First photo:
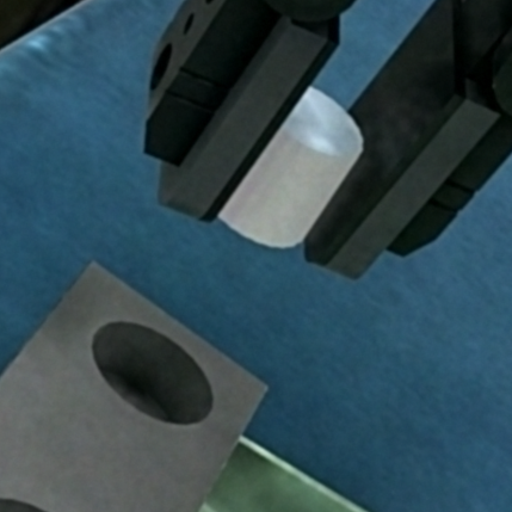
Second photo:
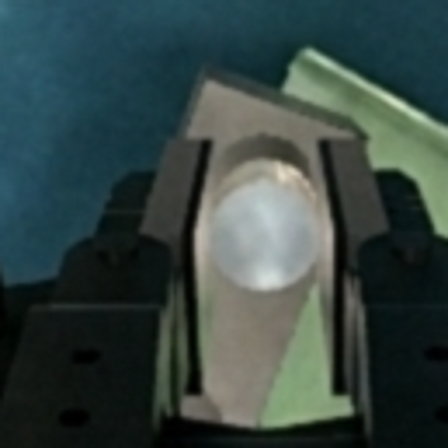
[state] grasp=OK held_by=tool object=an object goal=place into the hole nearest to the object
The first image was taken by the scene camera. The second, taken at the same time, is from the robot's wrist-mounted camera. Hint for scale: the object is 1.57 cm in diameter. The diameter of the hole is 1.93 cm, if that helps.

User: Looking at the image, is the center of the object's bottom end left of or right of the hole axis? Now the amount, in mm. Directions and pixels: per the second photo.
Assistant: Left, 1.6 mm
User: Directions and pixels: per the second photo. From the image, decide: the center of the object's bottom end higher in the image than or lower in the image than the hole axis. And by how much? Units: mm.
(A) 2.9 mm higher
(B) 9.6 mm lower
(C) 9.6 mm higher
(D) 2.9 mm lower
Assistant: A
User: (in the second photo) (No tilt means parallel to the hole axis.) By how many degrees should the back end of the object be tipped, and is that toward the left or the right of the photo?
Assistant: 3.4°, toward the right.
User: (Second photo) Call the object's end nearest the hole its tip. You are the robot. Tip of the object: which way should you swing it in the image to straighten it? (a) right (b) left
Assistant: b
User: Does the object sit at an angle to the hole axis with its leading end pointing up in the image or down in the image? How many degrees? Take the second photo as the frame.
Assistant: Up, 0.1°
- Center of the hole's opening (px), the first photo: [153, 372]
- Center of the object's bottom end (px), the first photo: [252, 207]
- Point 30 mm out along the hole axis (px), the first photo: [267, 220]
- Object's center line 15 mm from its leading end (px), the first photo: [307, 123]
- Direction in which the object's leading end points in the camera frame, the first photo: [-0.51, 0.70, 0.50]
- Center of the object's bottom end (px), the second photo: [263, 209]
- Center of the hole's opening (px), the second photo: [262, 188]
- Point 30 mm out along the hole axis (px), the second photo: [274, 229]
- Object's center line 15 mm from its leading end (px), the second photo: [264, 234]
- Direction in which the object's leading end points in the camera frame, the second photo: [-0.04, -0.10, 0.99]
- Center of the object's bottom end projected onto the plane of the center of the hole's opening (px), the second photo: [253, 172]
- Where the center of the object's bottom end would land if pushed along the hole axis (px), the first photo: [143, 355]
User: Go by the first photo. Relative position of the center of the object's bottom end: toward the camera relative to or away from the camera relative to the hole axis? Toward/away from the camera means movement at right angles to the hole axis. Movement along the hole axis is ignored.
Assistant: Away
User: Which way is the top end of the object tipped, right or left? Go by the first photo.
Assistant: It's tipped left.
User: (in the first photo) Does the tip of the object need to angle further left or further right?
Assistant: Further left
